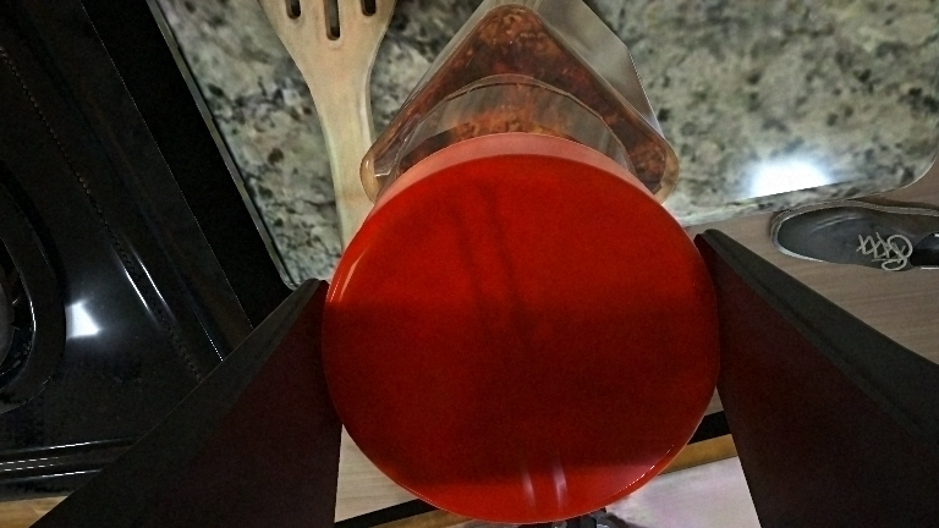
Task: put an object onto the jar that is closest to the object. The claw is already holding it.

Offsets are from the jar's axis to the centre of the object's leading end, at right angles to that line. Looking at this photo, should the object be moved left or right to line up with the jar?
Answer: It should be moved left.
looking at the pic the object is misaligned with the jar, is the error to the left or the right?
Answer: to the right
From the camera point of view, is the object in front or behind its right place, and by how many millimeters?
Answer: Behind, 2 mm
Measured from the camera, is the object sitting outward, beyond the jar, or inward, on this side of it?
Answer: Outward
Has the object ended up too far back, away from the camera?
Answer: Yes
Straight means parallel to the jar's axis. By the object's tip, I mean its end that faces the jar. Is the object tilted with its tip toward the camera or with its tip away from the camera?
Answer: It's tilted 14° with its tip away from the camera.
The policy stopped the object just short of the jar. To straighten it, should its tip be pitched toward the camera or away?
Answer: Its tip should be pitched toward the camera.
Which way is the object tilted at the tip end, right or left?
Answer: Left
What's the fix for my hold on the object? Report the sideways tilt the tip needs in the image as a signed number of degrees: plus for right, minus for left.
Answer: 4°
